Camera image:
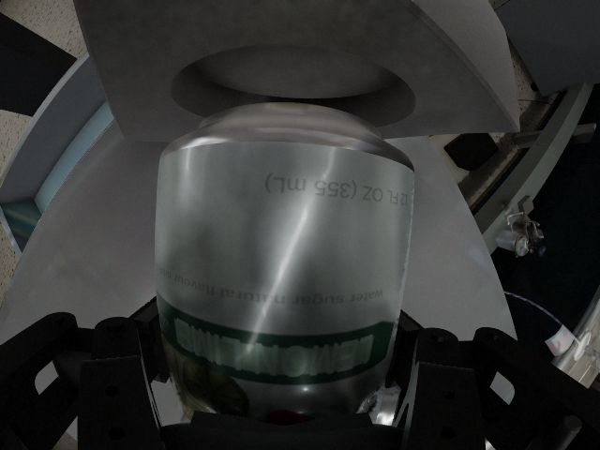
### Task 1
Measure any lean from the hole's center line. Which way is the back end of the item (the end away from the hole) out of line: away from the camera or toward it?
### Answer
Toward it
